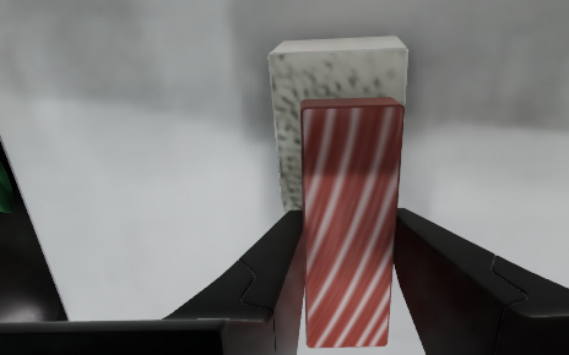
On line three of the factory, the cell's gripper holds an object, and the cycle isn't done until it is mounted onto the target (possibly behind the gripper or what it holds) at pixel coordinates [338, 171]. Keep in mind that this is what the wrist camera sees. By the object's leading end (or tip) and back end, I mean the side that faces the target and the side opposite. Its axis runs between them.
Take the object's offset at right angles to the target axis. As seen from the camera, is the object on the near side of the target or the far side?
far

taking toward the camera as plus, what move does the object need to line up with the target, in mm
+14.0 mm

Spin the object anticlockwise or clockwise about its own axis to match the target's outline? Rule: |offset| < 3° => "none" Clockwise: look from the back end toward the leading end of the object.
none

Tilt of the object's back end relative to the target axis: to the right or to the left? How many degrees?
Right, 7.5°

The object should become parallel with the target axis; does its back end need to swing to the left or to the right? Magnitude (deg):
Left, 7.5°

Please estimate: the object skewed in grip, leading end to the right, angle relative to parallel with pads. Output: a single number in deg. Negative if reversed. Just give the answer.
-0.5

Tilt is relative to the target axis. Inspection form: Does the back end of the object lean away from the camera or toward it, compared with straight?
The back end leans 5.9° toward the camera.

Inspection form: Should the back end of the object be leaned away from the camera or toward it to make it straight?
The back end should be leaned 5.9° away from the camera.
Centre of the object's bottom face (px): x=344, y=222
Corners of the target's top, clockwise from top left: x=266, y=52, x=410, y=46, x=394, y=266, x=285, y=262
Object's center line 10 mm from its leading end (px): x=349, y=240
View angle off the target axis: 27.3°
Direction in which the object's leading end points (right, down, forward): [0.00, -0.34, 0.94]
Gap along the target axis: 5.7 mm
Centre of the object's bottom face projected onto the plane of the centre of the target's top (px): x=344, y=211
